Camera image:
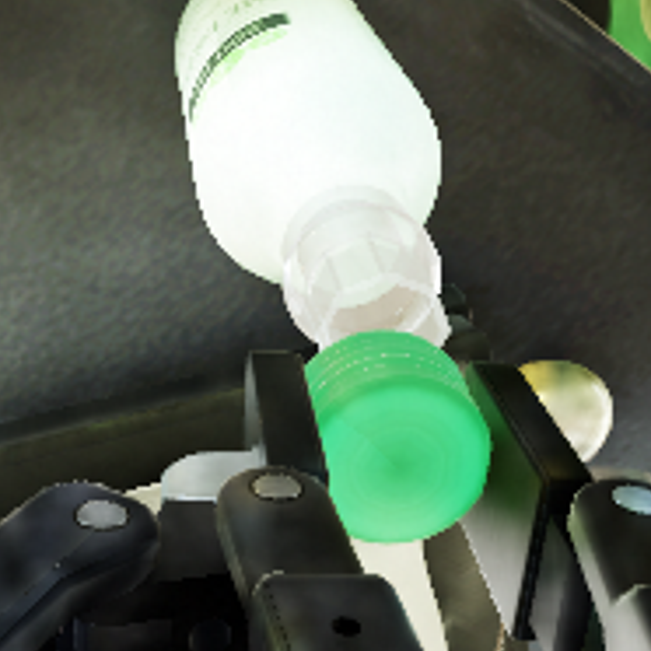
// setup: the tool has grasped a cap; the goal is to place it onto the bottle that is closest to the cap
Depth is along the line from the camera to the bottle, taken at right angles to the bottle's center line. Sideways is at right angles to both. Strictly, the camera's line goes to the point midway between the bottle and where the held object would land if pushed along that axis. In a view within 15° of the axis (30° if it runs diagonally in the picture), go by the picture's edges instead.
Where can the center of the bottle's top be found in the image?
(382, 333)

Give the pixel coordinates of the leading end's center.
(374, 407)

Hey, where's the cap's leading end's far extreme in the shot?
(402, 478)

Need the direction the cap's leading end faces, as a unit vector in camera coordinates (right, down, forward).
[0.00, -0.41, 0.91]

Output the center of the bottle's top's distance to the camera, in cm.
18.2 cm

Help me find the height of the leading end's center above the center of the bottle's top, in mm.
11.8 mm

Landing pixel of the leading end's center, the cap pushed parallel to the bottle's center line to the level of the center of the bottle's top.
(360, 366)

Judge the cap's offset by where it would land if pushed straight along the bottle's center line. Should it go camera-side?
Yes.

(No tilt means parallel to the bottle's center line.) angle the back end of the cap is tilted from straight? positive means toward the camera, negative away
+7°

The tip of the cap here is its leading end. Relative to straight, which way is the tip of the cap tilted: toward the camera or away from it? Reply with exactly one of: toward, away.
away

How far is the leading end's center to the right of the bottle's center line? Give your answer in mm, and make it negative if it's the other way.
-4.9

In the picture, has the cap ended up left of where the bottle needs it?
Yes
